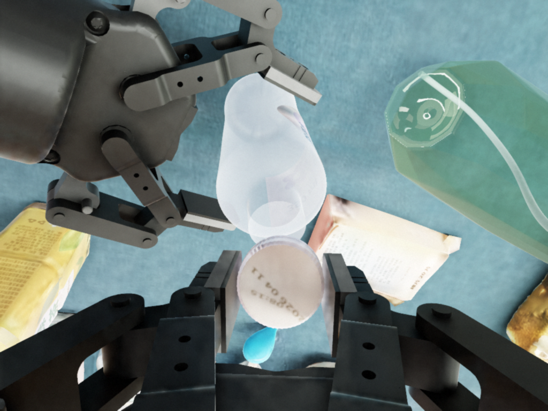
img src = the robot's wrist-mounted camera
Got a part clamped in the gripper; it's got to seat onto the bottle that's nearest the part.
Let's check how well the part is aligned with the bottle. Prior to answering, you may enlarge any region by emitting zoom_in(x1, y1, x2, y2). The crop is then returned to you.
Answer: zoom_in(180, 180, 350, 350)
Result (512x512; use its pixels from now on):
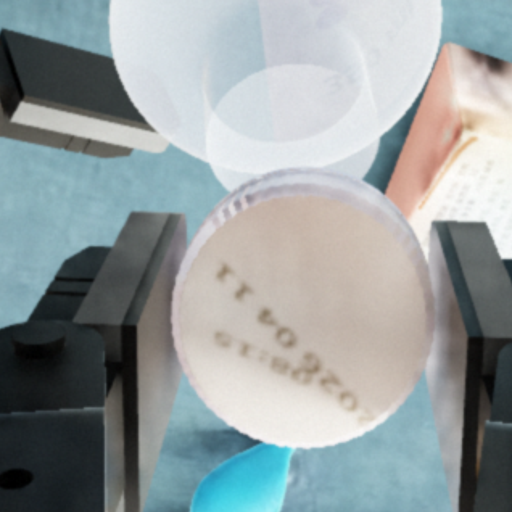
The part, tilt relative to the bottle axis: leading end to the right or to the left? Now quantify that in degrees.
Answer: Right, 2°
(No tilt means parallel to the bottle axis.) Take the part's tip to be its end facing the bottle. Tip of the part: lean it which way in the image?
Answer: Left
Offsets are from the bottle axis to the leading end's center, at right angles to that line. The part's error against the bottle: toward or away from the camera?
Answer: Away
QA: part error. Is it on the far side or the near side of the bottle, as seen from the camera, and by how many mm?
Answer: Far side, 12 mm
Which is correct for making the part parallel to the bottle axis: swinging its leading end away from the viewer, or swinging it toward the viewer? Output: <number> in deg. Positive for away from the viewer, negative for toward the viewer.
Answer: -31
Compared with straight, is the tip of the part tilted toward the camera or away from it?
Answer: The tip is tilted 31° away from the camera.
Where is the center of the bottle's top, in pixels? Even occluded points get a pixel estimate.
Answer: (293, 140)
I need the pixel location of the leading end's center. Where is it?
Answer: (305, 289)
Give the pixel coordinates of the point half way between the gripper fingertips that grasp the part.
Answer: (305, 305)
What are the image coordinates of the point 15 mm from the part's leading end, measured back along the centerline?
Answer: (304, 310)
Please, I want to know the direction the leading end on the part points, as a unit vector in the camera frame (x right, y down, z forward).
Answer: [0.03, 0.01, 1.00]
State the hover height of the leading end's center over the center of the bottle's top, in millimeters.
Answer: 19 mm
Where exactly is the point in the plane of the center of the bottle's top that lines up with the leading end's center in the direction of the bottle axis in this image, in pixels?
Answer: (292, 207)
